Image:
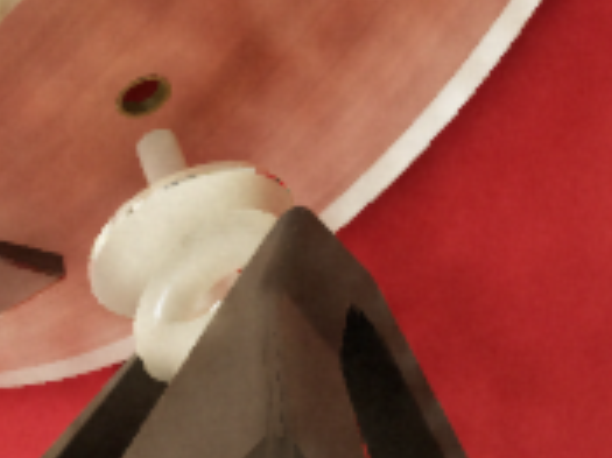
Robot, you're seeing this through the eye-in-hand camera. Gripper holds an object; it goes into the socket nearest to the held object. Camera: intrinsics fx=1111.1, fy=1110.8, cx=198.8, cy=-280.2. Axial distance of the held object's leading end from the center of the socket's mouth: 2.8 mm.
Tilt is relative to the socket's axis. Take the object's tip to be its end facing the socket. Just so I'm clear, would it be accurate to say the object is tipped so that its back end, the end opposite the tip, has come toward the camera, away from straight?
Yes
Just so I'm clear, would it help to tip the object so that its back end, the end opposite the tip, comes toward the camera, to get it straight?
No
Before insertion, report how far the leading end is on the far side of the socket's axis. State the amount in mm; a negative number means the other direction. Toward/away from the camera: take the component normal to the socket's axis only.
6.7
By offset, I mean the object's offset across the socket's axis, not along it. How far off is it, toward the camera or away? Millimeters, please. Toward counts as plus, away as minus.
-6.7 mm
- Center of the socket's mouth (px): [144, 98]
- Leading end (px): [156, 143]
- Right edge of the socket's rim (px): [165, 87]
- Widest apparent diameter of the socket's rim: 47 px
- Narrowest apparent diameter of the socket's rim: 28 px
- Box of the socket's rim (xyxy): [122, 81, 165, 114]
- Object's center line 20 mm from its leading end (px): [205, 270]
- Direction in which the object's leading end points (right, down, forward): [-0.33, -0.47, 0.82]
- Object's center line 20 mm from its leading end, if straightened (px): [210, 274]
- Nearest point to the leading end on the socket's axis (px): [150, 114]
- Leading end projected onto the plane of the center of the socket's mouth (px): [149, 127]
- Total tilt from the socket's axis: 3.9°
